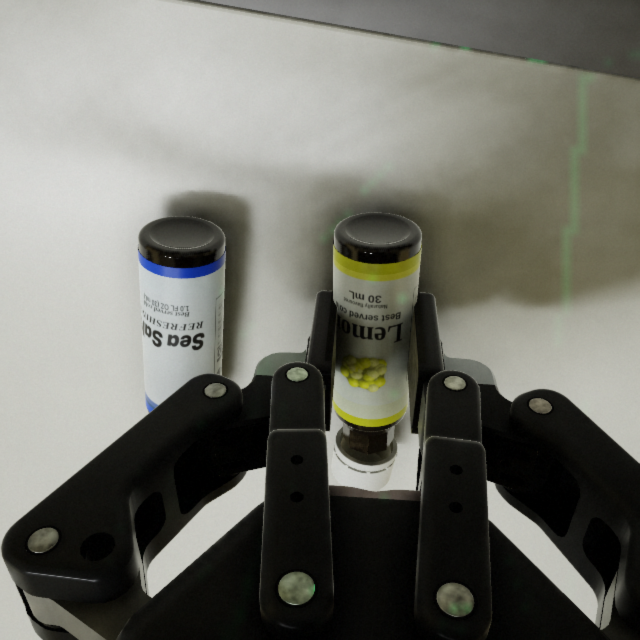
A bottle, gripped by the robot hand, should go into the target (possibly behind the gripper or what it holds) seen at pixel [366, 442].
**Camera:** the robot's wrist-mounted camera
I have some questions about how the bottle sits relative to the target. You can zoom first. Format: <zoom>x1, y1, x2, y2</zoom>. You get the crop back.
<zoom>250, 250, 500, 500</zoom>
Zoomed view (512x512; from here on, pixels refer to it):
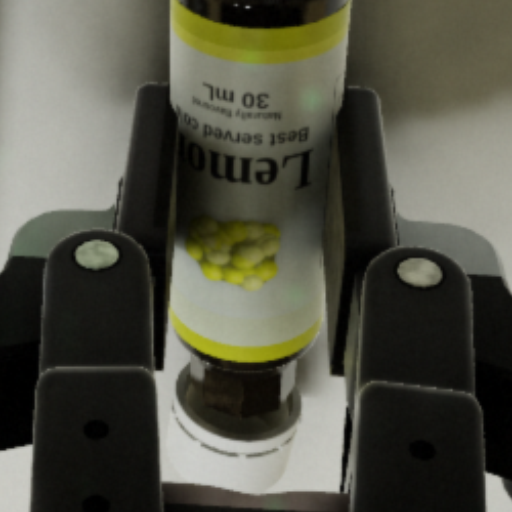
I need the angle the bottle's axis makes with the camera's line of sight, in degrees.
47 degrees
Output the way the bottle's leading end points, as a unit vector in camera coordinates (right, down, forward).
[0.01, 0.83, 0.55]
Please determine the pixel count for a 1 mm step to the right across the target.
6.3
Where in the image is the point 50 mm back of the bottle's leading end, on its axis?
(254, 116)
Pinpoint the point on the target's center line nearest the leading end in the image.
(241, 383)
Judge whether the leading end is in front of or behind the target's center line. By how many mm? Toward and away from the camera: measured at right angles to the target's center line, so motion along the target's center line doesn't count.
Behind, 0.5 mm
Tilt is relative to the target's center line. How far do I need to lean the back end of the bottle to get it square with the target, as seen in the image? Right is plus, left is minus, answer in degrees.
7°
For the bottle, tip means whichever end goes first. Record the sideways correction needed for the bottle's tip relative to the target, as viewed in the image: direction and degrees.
Left, 7°
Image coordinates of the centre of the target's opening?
(238, 393)
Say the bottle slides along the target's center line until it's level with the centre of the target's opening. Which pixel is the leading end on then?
(240, 391)
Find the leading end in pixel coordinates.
(242, 381)
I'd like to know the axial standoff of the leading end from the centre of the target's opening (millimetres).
2.4 mm
